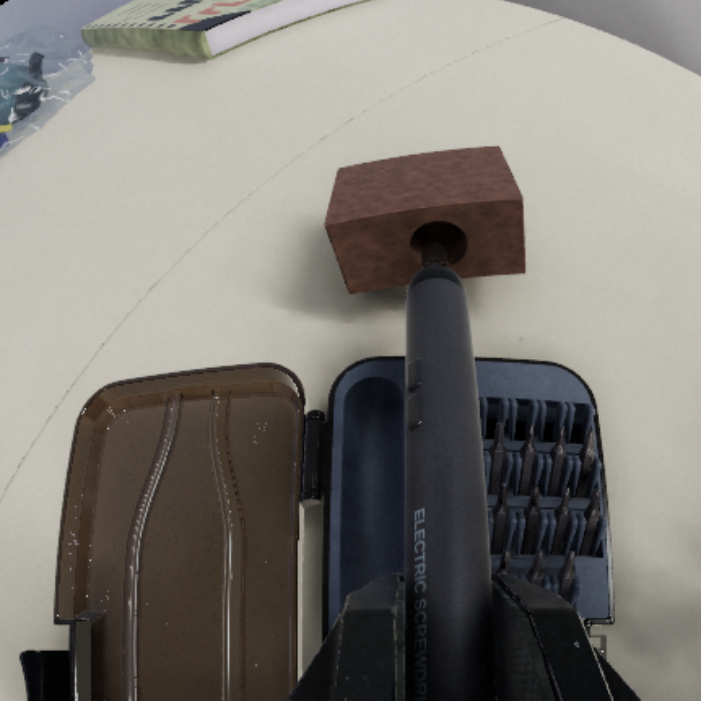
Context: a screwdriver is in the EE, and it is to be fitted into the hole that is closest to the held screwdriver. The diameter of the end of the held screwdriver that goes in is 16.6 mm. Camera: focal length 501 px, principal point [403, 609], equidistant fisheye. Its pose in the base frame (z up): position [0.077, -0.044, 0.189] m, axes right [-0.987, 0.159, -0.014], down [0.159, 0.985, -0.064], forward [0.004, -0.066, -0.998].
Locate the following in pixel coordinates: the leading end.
[433, 251]

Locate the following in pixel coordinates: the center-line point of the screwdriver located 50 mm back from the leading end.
[440, 368]

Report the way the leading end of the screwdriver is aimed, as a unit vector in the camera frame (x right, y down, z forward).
[0.00, -0.97, 0.25]

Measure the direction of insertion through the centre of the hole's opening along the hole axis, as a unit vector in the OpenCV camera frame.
[-0.01, -0.95, 0.30]

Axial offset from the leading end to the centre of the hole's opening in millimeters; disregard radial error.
4.8 mm

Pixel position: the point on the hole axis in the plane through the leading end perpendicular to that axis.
[439, 252]

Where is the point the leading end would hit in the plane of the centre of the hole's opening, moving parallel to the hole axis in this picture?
[432, 243]

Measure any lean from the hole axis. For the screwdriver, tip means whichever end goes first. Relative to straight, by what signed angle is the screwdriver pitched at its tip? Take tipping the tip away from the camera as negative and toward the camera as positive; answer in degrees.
+3°

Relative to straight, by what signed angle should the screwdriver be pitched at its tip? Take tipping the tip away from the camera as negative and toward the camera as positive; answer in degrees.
-3°

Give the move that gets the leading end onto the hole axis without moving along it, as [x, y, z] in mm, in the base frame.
[-1.8, 0.4, -0.4]

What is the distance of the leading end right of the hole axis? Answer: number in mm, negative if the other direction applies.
-1.8

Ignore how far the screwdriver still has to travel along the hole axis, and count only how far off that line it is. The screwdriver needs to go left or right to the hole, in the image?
Right

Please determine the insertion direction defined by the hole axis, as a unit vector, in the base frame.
[-0.15, -0.96, -0.24]

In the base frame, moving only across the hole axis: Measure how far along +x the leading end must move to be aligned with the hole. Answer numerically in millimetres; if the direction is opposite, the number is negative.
-1.8

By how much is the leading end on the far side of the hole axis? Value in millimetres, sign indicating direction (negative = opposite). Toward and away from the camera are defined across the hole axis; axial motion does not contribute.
-0.7

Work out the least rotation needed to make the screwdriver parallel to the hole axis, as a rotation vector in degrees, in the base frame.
[3, -1, 1]

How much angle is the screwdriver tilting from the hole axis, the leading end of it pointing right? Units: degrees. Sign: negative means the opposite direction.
1

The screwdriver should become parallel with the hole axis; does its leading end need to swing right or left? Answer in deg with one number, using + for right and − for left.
-1
